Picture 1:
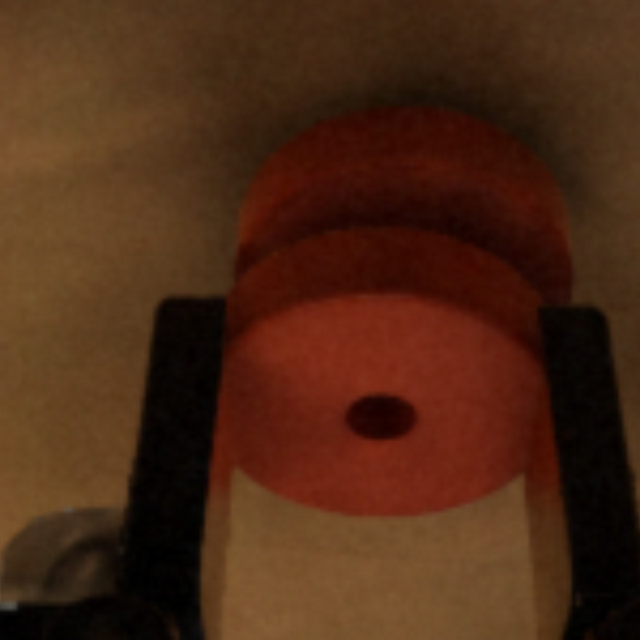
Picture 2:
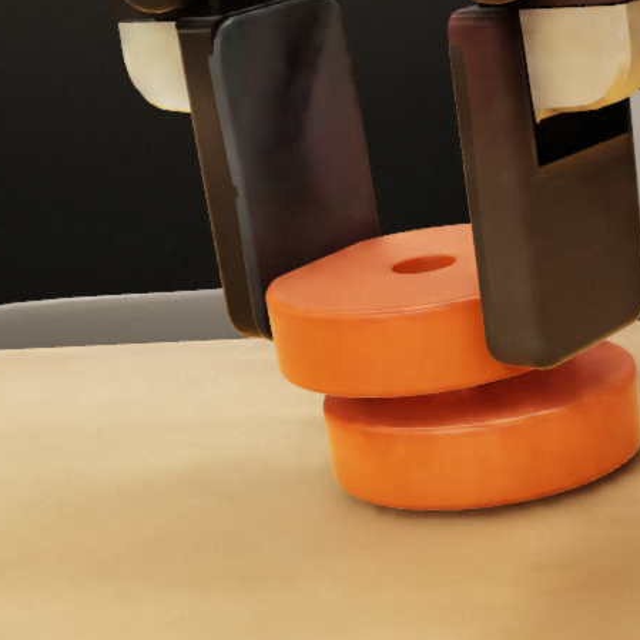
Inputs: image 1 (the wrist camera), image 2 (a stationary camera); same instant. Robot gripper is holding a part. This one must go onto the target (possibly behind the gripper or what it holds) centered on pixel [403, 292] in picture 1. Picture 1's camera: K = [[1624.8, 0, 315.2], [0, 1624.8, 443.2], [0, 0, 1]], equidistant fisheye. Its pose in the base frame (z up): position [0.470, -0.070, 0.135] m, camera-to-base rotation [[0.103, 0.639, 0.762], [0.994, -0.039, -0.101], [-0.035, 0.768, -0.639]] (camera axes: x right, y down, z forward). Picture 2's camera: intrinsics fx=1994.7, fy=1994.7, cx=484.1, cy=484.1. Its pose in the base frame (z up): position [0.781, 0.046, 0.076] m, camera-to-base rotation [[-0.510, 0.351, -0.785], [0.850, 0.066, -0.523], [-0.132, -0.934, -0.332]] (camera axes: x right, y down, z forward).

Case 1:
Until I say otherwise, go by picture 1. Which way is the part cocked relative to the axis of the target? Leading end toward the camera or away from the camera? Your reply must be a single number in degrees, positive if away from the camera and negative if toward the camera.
-1
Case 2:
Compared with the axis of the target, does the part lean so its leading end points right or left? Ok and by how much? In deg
0 deg
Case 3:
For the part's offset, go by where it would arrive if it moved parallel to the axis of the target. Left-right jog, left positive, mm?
-2.3 mm
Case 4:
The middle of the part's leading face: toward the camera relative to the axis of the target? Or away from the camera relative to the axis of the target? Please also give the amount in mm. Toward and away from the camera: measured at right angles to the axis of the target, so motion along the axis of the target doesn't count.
Away, 3.7 mm
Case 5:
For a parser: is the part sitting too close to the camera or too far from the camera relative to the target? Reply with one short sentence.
It is too far from the camera.
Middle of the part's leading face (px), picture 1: (382, 344)
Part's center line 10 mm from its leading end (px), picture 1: (381, 416)
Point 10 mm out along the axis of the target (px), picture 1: (404, 359)
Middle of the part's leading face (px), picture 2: (438, 348)
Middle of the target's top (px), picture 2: (478, 376)
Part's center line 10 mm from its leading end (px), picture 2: (425, 264)
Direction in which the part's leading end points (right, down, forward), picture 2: [0.14, 0.93, 0.35]
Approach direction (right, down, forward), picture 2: [0.13, 0.93, 0.33]
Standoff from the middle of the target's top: 4.4 mm
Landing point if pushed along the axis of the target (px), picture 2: (444, 384)
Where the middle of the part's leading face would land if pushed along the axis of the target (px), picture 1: (382, 315)
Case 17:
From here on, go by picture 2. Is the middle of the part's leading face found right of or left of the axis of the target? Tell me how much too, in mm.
Left, 4.1 mm
